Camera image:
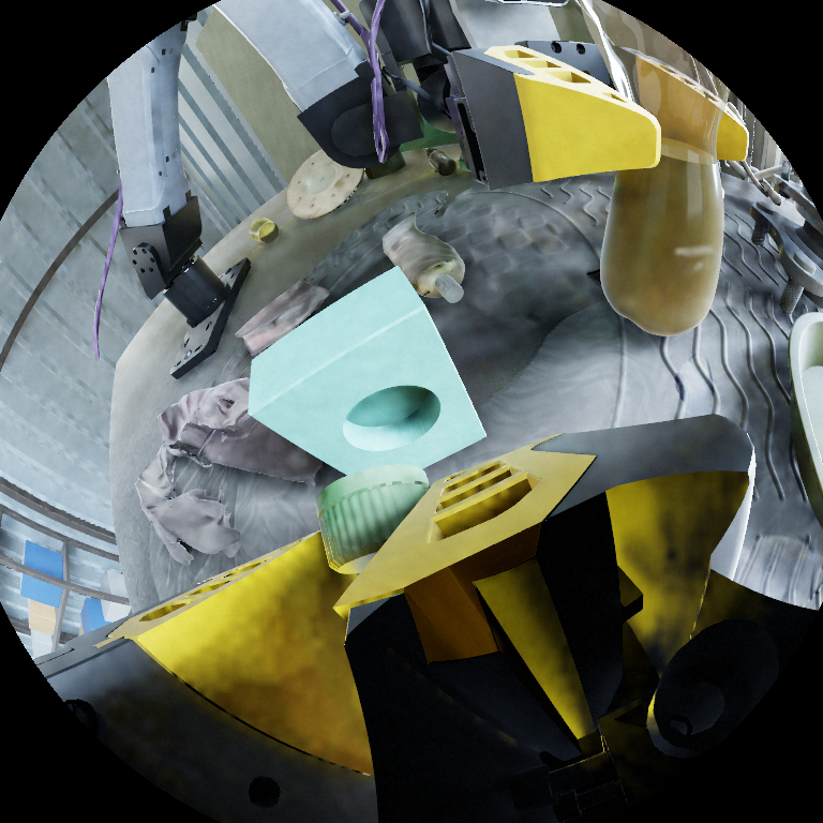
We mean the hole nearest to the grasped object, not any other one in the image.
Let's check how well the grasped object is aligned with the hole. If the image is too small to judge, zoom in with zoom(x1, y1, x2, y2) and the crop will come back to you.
zoom(230, 270, 500, 540)
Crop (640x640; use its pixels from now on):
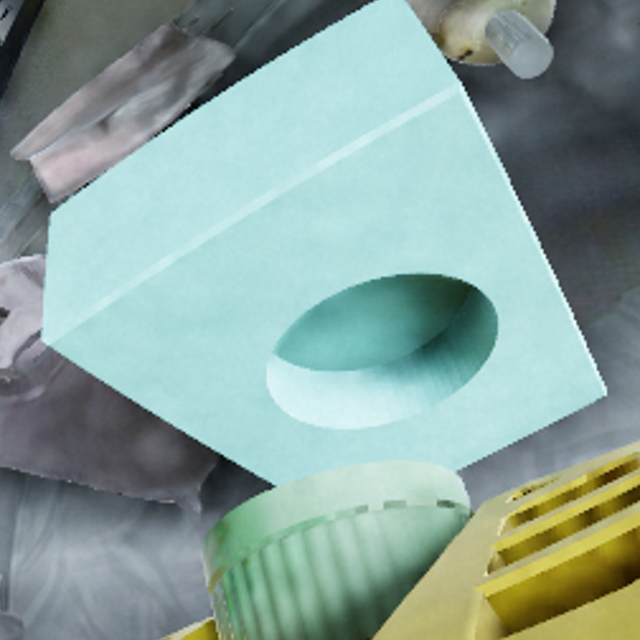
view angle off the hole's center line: 54 degrees
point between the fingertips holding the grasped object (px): [377, 593]
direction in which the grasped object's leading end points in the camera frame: [-0.32, -0.77, 0.55]
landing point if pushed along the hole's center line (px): [293, 368]
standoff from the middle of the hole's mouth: 22.0 mm
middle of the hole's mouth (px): [385, 359]
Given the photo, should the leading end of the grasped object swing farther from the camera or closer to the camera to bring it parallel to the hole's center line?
farther
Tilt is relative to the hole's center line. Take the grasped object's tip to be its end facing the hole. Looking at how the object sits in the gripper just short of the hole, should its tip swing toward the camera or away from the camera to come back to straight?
Its tip should swing 2° away from the camera.
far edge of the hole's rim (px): [398, 420]
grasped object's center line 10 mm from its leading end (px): [361, 618]
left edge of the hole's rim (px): [270, 393]
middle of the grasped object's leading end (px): [335, 530]
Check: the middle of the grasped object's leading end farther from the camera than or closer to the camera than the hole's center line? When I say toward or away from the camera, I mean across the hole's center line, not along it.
closer
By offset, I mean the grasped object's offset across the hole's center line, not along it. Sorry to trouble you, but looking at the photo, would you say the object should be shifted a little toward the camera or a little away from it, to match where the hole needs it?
away
